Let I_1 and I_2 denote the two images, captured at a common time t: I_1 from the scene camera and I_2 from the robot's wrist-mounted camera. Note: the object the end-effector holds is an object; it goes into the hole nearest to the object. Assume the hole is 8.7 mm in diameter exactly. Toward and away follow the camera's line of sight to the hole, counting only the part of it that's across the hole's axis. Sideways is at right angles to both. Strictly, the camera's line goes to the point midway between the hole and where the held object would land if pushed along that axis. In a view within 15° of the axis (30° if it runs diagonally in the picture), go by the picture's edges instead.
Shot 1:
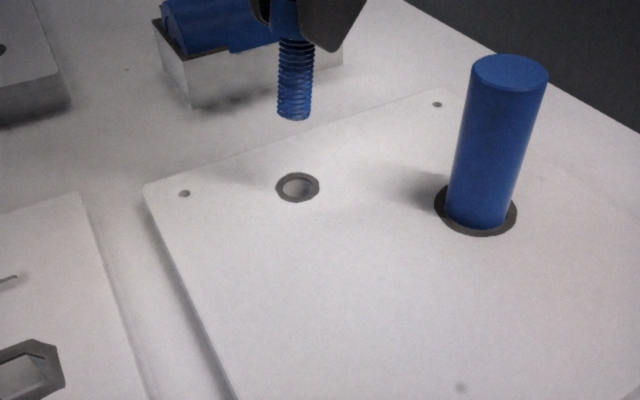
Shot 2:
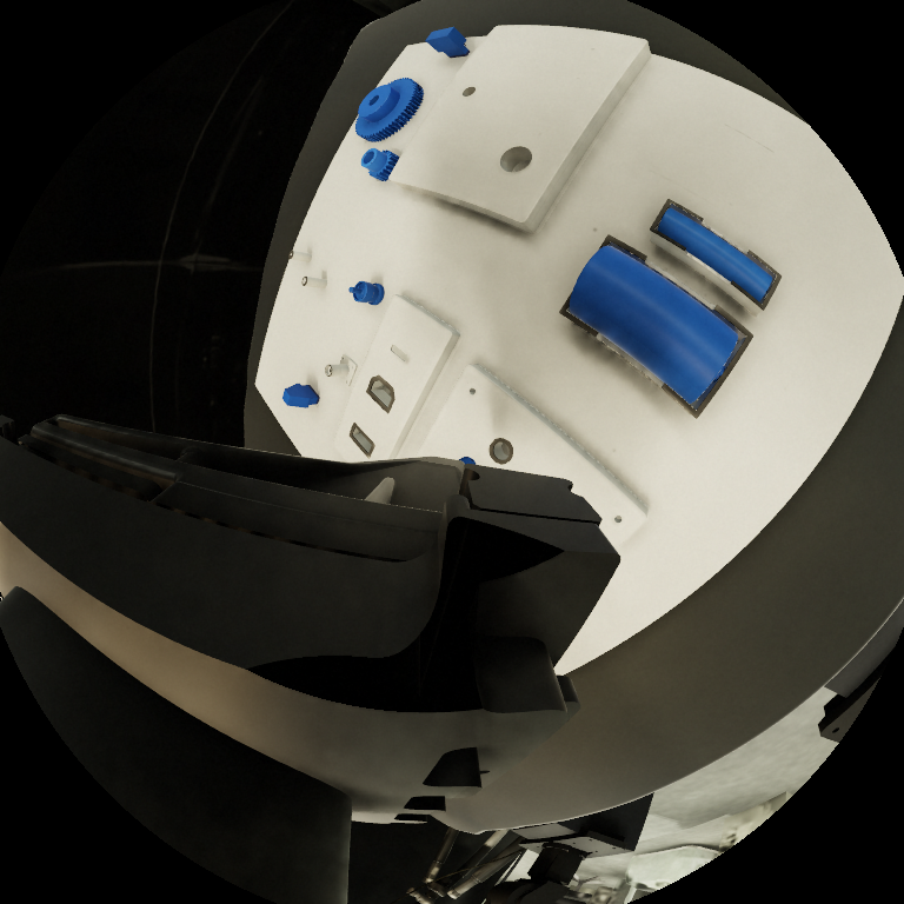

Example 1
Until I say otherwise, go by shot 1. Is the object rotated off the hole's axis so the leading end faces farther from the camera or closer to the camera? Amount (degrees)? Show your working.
If it were straight, the object would be seen about 57° from end-on
It's seen about 64° from end-on
Its rear end leans 64 - 57 = 7° farther from the camera, so its leading end points closer to the camera
Final answer: Closer, 7°

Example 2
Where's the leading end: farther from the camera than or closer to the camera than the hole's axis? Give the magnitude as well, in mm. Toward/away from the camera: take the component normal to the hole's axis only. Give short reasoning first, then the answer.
Shot 1: leading end at (293, 113), hole at (297, 186)
Shot 2: leading end at (467, 466), hole at (501, 451)
Let g be the gap along the axis, d the offset away from shot 1's camera, and s the offset to the right in shot 1
s ≈ 0.1 mm
In shot 1 it looks 17.9 mm out along the axis: 0.75 g + 0.66 d = 17.9
In shot 2 it looks 15.1 mm out along the axis: 0.47 g - 0.88 d - 0.05 s = 15.1
Solving: g = 26.5 mm, d = -3.0 mm
Final answer: Closer, 3.0 mm

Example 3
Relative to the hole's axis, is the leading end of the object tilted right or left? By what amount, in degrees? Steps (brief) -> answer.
Leading end at (293, 113)
20 mm back along its center line: (299, 32)
If it were straight, that would be at (288, 36)
The difference has a component of 10.5 px right
At about 4.52 px/mm, that's 10.5 / 4.52 = 2.3 mm
Its rear end leans asin(2.3 / 20) = 7° that way, so its leading end points left
Final answer: Left, 7°
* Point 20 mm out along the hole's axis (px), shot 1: (294, 128)
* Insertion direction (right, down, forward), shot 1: [0.02, 0.73, 0.68]
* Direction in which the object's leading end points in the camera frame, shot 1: [-0.09, 0.81, 0.57]
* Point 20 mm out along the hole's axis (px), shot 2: (480, 459)
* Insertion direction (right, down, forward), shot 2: [0.56, -0.18, 0.81]
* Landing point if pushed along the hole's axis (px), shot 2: (496, 453)
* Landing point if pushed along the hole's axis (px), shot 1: (298, 193)
